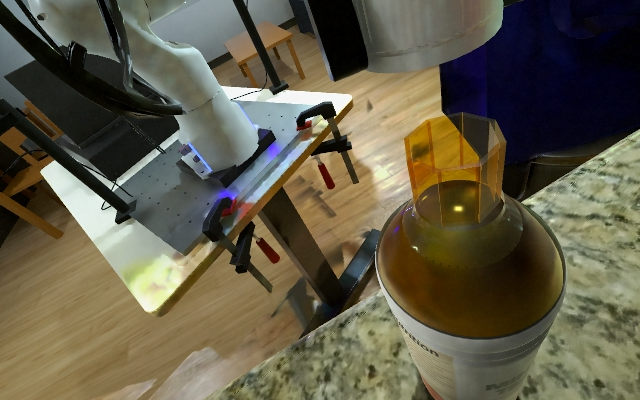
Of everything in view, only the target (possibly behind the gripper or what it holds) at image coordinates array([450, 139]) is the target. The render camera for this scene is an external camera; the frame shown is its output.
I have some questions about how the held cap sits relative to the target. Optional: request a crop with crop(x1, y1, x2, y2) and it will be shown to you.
crop(340, 0, 590, 250)
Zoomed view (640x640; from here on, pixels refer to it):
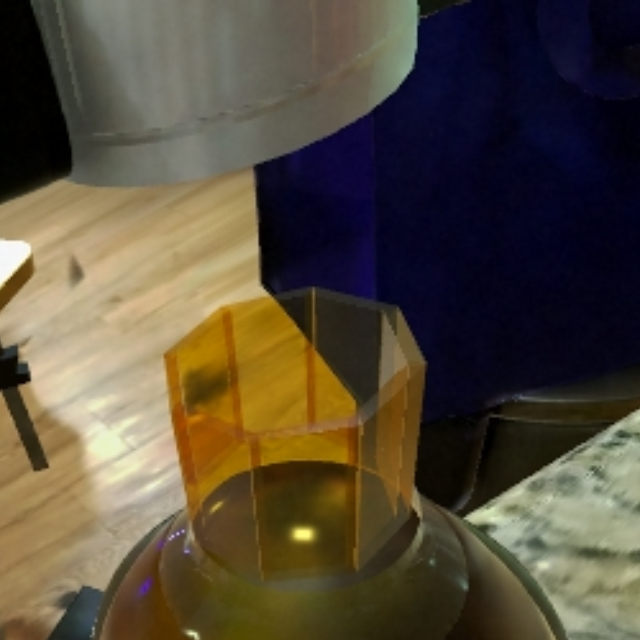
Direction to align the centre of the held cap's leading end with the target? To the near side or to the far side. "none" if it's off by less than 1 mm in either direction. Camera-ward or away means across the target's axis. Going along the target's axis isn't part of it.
Near side
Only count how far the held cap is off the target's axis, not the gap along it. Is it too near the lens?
No
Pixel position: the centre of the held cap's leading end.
x=208, y=95
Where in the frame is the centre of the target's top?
x=282, y=357
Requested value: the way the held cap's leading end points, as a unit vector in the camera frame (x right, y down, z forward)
[0.33, 0.67, 0.66]
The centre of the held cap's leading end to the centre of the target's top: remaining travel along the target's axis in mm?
27 mm
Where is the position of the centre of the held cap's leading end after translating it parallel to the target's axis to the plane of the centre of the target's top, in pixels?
x=234, y=347
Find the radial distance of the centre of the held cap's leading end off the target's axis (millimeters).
5
